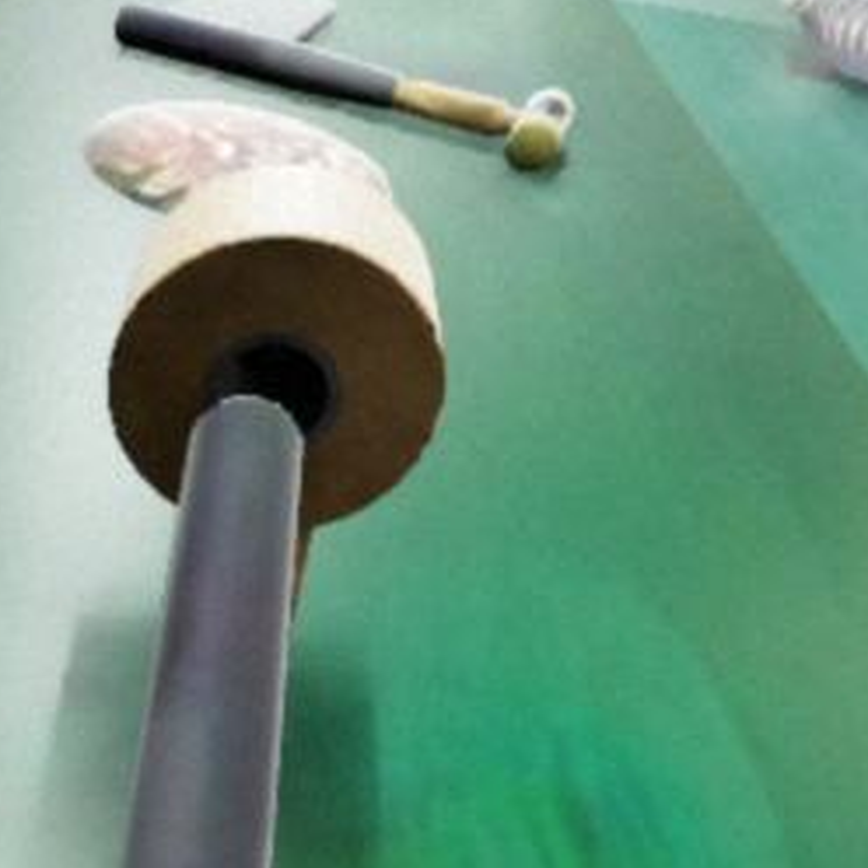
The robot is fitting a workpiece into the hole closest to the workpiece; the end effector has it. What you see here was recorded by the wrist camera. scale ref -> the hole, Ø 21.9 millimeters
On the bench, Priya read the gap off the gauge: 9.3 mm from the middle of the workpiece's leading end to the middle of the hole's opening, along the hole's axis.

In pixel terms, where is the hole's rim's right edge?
[329, 398]

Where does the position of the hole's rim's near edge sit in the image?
[275, 343]

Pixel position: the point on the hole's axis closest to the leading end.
[269, 418]

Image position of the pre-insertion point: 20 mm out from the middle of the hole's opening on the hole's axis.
[267, 447]

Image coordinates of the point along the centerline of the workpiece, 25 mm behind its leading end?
[236, 518]

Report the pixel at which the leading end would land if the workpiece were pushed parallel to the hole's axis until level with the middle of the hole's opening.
[249, 409]

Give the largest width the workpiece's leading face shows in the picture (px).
99

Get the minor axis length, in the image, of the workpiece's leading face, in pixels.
78

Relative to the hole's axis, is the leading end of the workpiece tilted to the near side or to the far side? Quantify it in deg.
8.0° to the near side

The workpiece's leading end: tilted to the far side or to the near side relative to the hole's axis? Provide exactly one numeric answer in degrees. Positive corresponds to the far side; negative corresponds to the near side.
-8.0

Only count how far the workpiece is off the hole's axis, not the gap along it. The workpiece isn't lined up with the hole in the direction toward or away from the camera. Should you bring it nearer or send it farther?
Nearer

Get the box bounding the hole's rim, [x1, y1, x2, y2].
[214, 344, 328, 444]

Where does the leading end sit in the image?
[246, 432]

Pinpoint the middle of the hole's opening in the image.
[271, 395]

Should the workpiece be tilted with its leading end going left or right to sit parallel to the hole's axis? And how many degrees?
1.2° left
